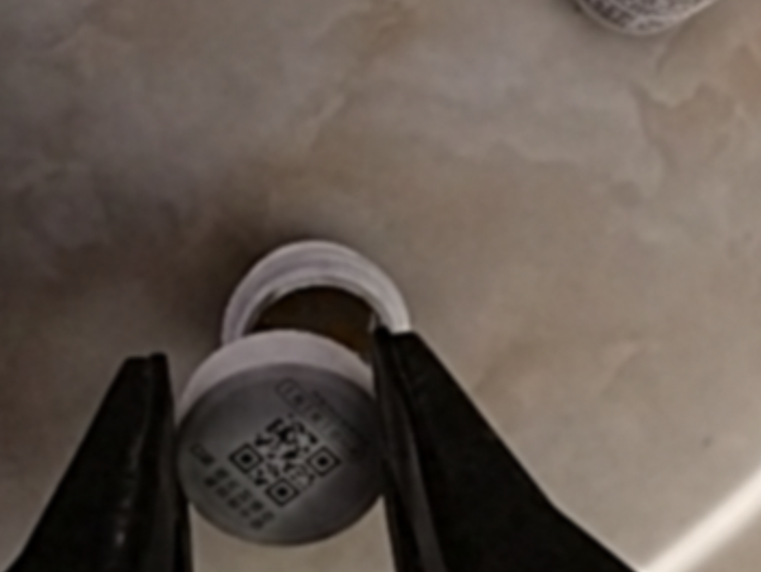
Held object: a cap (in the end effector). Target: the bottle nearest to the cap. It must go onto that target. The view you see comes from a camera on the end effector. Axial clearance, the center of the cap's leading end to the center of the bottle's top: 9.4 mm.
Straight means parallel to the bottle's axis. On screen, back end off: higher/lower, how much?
Lower, 9°

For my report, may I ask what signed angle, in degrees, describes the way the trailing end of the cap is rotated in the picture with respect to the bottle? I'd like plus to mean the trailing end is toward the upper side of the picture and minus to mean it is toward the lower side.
-9°

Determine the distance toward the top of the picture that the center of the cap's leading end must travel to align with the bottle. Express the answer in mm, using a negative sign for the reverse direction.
8.0

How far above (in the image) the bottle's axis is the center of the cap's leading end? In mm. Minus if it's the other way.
-8.0

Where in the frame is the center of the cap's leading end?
(282,424)

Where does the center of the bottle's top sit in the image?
(319,353)

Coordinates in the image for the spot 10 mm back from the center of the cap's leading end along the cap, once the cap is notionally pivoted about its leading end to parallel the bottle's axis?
(281,443)

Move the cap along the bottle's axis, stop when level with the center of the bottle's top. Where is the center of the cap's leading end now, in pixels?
(284,408)
